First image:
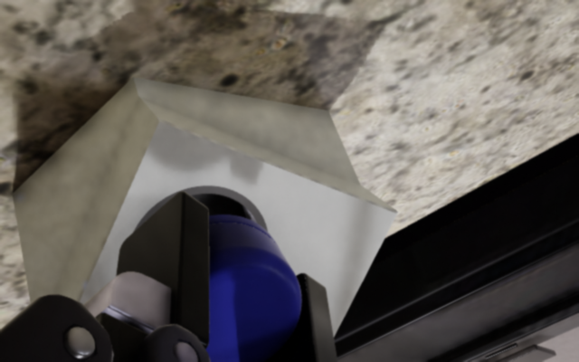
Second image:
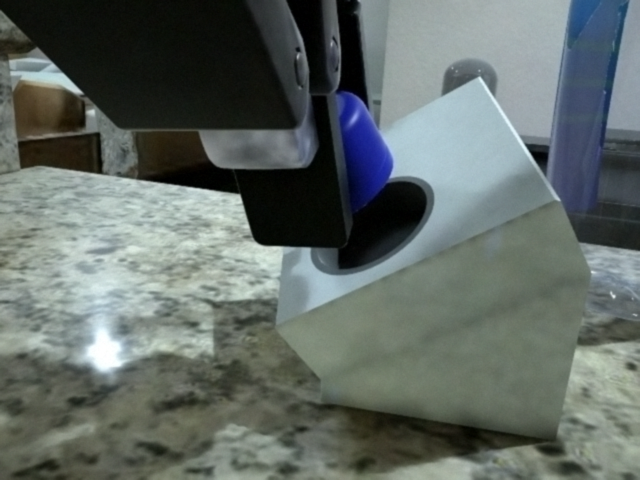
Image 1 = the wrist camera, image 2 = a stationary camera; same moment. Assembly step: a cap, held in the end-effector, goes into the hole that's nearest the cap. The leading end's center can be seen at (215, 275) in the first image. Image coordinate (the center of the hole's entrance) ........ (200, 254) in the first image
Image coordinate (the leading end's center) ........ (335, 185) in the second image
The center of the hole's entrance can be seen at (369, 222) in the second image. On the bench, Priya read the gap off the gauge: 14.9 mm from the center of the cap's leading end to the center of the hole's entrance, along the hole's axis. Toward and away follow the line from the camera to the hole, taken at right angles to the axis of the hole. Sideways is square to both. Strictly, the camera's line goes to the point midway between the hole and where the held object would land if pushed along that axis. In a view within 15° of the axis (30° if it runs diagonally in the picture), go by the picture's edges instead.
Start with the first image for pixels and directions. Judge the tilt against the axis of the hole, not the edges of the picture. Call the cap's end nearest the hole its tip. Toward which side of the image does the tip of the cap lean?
Right

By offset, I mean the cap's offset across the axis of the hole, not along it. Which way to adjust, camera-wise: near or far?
Far.

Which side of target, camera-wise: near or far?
Near.
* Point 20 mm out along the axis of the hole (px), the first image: (225, 292)
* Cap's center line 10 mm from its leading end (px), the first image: (226, 298)
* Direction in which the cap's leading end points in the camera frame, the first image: [-0.32, -0.39, 0.87]
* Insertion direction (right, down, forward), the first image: [-0.39, -0.33, 0.86]
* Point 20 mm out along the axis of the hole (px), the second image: (329, 163)
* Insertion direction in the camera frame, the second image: [0.52, 0.70, 0.49]
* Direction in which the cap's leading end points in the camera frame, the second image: [0.46, 0.70, 0.55]
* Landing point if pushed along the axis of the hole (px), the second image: (364, 228)
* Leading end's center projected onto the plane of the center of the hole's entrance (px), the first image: (197, 247)
